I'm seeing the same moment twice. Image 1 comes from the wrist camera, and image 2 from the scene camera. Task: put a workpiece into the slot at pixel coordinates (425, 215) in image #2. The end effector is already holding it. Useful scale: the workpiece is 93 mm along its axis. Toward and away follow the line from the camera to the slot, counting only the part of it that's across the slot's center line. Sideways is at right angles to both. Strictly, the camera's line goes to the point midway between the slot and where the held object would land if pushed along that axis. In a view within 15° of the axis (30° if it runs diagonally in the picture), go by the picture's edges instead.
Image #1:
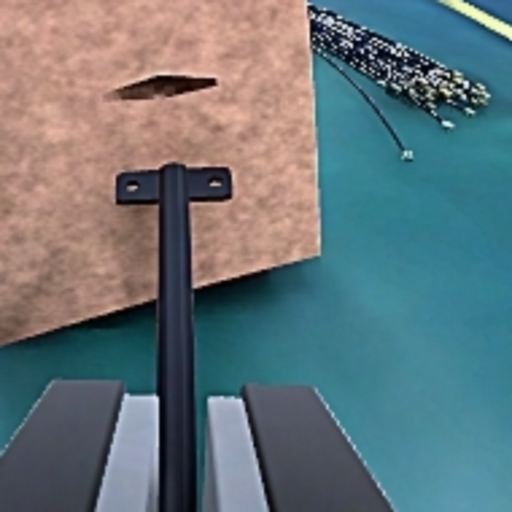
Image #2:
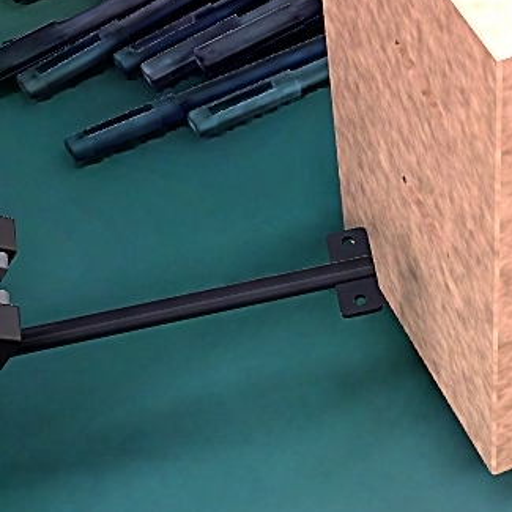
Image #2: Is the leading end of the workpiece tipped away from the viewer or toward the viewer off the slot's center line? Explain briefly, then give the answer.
If it were straight, the workpiece would be seen about 76° from end-on
It's seen about 90° from end-on
Its tail end leans 90 - 76 = 14° away from the viewer, so its leading end points toward the viewer
So: toward
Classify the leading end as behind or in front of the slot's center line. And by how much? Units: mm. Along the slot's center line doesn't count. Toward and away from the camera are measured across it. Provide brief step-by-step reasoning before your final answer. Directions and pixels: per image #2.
Image #2: leading end at x=374, y=266, slot at x=425, y=215
Image #1: leading end at x=173, y=169, slot at x=159, y=87
Let g be the gap along the axis, d the offset away from image #2's camera, and s the offset downward in image #2
s ≈ 5.5 mm
In image #2 it looks 11.4 mm out along the axis: 0.96 g + 0.27 d = 11.4
In image #1 it looks -5.1 mm across the axis (right is positive): -0.86 d + 0.52 s = -5.1
Solving: g = 9.3 mm, d = 9.3 mm
So: 9.3 mm behind
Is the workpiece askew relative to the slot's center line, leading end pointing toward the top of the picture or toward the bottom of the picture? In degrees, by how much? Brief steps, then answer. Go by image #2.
Leading end at x=374, y=266
50 mm back along its center line: x=86, y=327
If it were straight, that would be at x=93, y=365
The difference has a component of 38.1 px toward the top of the picture
At about 5.99 px/mm, that's 38.1 / 5.99 = 6.4 mm
Its tail end leans asin(6.4 / 50) = 7° that way, so its leading end points toward the bottom of the picture
So: 7° down
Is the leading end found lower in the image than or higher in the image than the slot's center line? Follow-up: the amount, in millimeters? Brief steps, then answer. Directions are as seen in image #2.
Leading end at x=374, y=266, slot at x=425, y=215
Gap along the axis ≈ 9.2 mm
Pushed straight in, it lands at x=422, y=249
Its miss has a component of 31.4 px toward the bottom of the picture
Scale that way ≈ 5.74 px/mm
Offset = 31.4 / 5.74 = 5.5 mm
So: 5.5 mm lower
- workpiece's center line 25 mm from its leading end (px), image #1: x=174, y=281
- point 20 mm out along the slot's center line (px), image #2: x=316, y=252
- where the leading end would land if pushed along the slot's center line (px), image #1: x=159, y=144
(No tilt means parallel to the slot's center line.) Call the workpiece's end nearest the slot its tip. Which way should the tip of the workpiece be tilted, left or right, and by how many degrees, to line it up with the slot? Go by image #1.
Left, 15 degrees
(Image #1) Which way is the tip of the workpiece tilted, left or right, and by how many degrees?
Right, 15 degrees
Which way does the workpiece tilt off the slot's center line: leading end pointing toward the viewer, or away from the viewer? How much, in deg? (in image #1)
1° toward
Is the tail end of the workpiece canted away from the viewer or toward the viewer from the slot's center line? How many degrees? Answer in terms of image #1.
1° away
